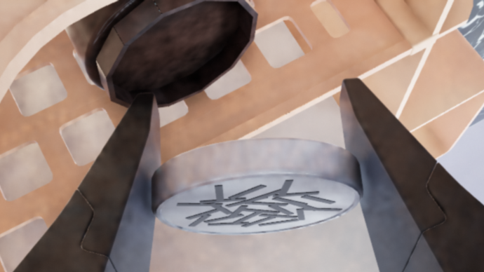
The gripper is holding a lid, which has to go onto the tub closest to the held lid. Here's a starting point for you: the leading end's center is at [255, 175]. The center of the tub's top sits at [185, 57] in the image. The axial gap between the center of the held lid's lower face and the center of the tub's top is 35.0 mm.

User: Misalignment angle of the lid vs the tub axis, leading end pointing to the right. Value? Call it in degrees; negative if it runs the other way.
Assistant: 25.6
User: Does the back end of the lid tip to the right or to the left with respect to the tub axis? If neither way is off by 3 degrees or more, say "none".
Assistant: left
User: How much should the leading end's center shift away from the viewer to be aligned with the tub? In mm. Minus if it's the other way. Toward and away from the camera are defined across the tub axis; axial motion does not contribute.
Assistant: -2
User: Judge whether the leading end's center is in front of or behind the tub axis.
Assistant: behind
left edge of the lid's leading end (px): [156, 189]
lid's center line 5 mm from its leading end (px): [257, 196]
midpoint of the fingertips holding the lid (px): [252, 92]
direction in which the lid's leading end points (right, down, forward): [-0.07, -0.93, 0.36]
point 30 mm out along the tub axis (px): [245, 154]
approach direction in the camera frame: [-0.50, -0.80, 0.33]
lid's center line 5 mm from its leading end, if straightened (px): [266, 193]
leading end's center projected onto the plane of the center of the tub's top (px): [185, 62]
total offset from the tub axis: 2 mm
